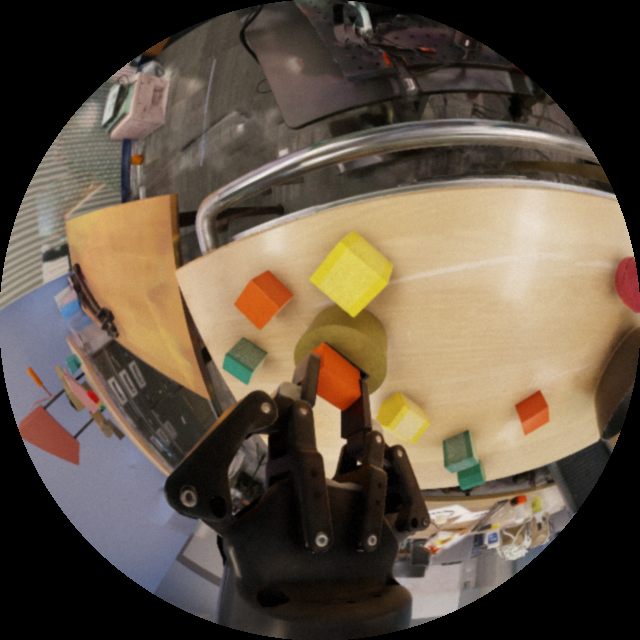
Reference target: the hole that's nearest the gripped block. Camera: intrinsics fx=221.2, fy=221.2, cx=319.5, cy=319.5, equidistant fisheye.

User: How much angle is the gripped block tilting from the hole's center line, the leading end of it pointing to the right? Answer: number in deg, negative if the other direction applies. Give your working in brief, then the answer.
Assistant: Leading end at (333, 363)
20 mm back along its center line: (332, 384)
If it were straight, that would be at (326, 382)
The difference has a component of 7.0 px to the right
At about 1.55 px/mm, that's 7.0 / 1.55 = 4.5 mm
Its rear end leans asin(4.5 / 20) = 13° that way, so its leading end points to the left
Final answer: -13
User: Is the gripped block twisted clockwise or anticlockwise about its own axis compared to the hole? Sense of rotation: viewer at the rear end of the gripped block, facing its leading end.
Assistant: Clockwise
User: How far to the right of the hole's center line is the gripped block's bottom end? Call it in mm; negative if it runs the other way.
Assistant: -4.7
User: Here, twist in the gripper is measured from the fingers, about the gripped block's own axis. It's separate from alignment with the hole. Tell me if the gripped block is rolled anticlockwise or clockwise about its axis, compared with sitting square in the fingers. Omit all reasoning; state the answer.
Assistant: Clockwise
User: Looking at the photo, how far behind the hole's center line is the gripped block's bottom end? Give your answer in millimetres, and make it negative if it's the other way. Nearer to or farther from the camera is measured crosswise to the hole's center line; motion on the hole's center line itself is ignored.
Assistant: -6.1
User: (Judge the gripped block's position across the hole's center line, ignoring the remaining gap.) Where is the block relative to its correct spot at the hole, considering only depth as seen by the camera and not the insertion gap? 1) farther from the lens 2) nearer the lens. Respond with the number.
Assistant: 2
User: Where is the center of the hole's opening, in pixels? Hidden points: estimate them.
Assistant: (338, 367)
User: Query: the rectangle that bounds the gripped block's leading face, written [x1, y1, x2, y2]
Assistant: [305, 341, 359, 382]
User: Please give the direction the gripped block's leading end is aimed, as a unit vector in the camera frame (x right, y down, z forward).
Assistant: [0.06, -0.50, 0.86]
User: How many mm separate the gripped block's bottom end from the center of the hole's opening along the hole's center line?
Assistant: 4.7 mm
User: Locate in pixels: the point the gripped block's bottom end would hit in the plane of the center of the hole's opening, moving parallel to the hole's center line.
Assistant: (334, 359)
